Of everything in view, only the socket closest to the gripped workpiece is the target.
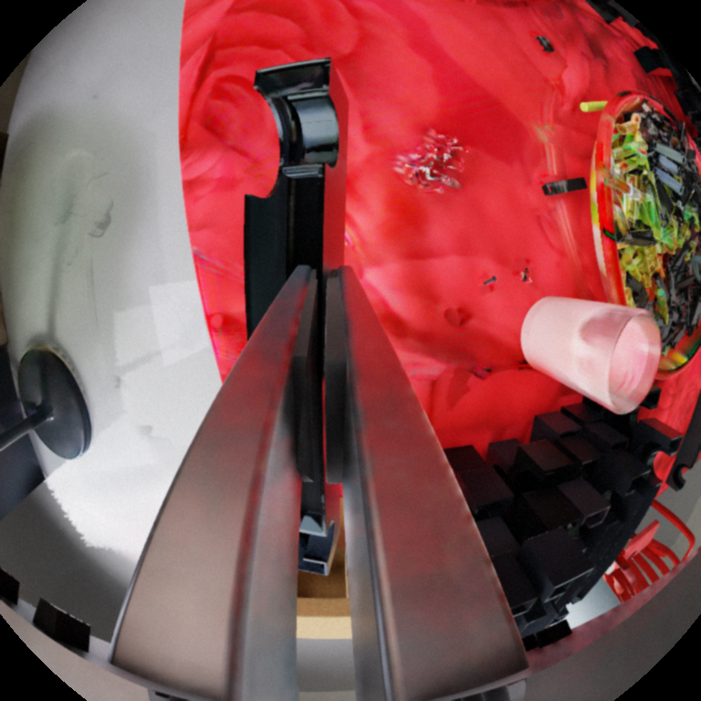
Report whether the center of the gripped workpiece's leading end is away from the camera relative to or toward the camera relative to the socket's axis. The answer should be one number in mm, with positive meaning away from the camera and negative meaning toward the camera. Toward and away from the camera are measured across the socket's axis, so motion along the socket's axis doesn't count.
6.7

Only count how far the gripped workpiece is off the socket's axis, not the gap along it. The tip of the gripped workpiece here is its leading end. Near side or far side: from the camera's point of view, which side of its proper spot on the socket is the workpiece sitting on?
Far side

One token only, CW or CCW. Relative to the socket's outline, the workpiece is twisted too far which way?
CW

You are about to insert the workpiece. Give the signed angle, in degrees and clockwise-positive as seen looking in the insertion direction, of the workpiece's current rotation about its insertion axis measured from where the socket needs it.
+12°

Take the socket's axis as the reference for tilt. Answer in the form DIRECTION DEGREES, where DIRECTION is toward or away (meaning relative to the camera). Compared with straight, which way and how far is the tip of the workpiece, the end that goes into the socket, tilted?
away 4

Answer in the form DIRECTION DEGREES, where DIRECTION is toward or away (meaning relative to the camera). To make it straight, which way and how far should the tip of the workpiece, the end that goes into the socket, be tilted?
toward 4

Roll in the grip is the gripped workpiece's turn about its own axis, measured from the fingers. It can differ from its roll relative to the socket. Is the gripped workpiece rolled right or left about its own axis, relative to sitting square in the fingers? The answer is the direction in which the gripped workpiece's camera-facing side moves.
Left

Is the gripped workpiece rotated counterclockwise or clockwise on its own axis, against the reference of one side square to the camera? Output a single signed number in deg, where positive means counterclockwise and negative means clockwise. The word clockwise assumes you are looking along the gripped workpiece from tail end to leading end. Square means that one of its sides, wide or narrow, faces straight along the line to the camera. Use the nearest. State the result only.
-19

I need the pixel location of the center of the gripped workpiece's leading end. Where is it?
(313, 549)

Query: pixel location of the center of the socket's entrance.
(319, 571)

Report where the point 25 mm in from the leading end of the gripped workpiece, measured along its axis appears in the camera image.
(310, 520)

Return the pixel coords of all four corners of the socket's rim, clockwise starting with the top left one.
(295, 546), (345, 547), (348, 598), (289, 597)

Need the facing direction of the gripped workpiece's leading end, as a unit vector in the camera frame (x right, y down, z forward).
[-0.03, 0.95, 0.31]

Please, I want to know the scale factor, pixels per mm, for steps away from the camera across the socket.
1.5

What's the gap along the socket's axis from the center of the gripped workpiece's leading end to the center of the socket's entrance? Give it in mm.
12.0 mm

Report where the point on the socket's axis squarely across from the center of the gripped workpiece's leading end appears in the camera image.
(318, 558)

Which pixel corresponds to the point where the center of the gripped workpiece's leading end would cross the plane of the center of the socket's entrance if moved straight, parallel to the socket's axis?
(314, 562)

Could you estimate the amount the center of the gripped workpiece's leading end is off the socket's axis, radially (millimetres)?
7.1 mm
